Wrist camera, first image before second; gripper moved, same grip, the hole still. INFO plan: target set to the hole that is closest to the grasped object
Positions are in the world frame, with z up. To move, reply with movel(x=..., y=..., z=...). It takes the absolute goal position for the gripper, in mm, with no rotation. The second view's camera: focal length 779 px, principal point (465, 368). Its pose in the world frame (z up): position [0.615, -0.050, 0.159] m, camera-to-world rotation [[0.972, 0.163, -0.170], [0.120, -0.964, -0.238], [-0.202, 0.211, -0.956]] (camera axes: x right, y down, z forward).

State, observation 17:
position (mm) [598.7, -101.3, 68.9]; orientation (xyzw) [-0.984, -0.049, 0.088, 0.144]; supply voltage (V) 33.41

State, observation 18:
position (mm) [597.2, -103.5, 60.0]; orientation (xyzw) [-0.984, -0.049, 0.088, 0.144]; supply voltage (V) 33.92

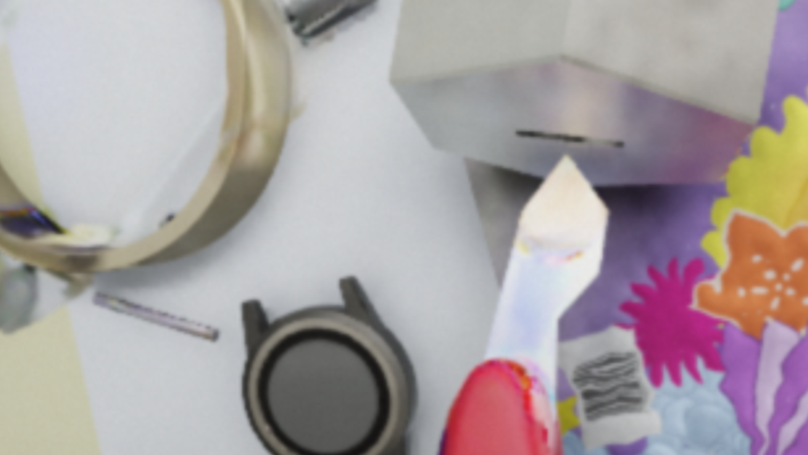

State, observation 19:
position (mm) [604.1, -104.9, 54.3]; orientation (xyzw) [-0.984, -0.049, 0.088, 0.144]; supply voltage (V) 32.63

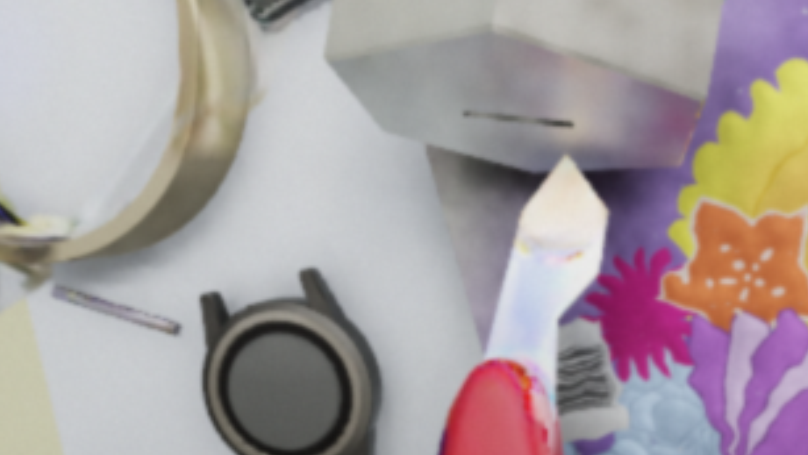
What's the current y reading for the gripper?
-104.9
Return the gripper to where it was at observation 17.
movel(x=598.7, y=-101.3, z=68.9)
